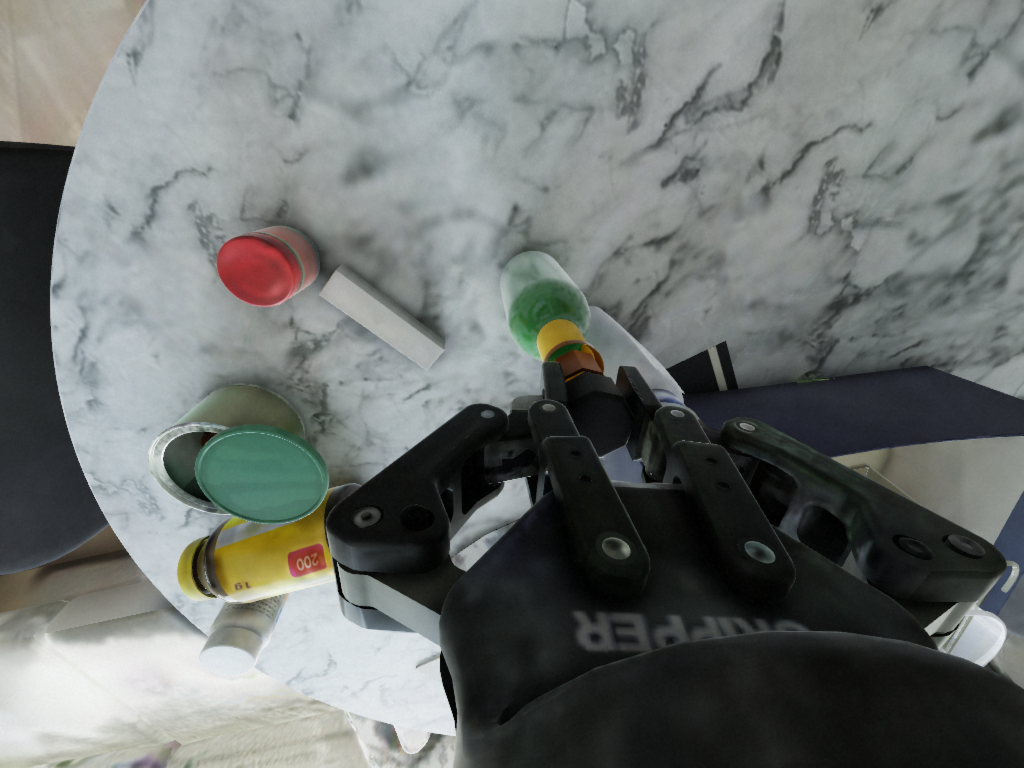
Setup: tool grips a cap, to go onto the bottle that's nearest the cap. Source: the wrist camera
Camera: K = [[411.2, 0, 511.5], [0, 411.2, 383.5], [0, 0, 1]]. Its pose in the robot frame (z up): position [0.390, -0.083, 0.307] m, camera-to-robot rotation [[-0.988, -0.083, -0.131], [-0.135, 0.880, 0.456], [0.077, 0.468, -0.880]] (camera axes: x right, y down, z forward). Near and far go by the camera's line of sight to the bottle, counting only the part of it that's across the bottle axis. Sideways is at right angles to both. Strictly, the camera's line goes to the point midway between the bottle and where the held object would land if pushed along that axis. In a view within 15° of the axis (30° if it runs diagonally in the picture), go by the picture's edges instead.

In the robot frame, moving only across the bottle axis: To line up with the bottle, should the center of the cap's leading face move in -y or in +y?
-y
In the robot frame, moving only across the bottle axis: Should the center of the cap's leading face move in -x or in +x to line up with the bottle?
+x
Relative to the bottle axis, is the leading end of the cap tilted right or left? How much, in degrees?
0.9° right
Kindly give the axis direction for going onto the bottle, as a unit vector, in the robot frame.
[0.00, 0.00, -1.00]
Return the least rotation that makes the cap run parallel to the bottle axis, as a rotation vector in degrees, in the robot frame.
[-6, -5, 0]
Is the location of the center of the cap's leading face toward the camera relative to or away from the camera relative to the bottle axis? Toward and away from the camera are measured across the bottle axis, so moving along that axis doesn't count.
Away
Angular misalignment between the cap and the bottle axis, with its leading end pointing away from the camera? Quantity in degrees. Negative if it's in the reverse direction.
+7.4
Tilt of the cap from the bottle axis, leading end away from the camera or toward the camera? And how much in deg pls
7.4° away
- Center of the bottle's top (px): (583, 392)
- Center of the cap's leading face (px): (587, 401)
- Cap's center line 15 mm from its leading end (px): (594, 418)
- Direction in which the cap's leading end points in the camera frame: [-0.01, -0.37, 0.93]
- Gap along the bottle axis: 2.4 mm
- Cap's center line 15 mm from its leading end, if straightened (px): (597, 422)
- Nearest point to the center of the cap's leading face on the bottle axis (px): (584, 395)
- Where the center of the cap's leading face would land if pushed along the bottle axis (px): (585, 398)
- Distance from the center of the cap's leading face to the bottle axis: 3.3 mm
